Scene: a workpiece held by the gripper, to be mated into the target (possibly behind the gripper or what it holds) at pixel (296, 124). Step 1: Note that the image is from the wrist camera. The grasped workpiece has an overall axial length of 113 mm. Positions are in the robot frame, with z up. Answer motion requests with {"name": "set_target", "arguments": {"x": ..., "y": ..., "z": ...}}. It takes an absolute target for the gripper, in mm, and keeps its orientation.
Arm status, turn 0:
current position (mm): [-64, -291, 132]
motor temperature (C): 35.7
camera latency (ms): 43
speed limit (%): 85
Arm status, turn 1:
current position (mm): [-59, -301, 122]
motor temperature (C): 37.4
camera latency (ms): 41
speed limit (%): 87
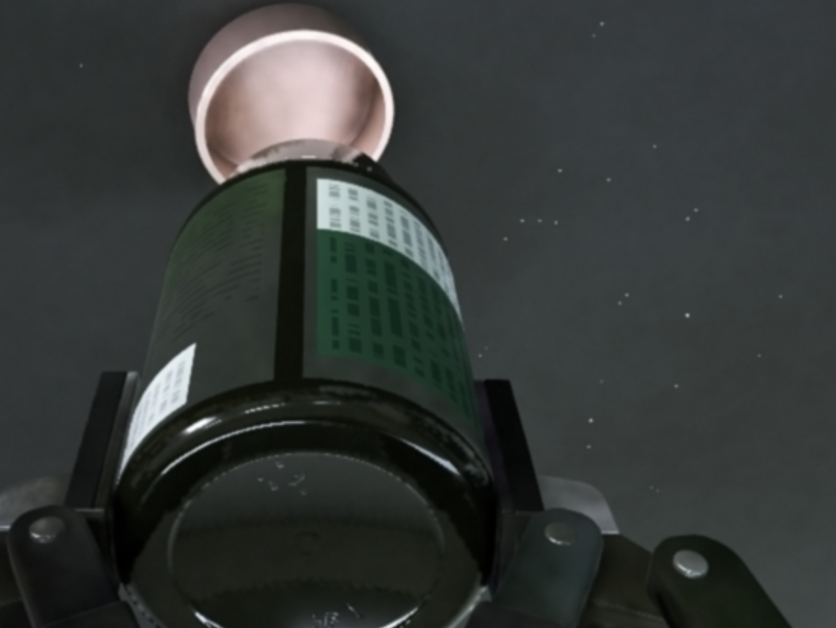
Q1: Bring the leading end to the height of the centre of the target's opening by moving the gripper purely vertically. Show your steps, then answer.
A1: Now at [-59, -301, 122]
Move by [0, 0, -32]
x: -59 + 0 = -59
y: -301 + 0 = -301
z: 122 - 32 = 90
=> {"name": "set_target", "arguments": {"x": -59, "y": -301, "z": 90}}

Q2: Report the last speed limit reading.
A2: 87%

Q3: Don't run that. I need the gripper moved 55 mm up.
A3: {"name": "set_target", "arguments": {"x": -59, "y": -301, "z": 177}}
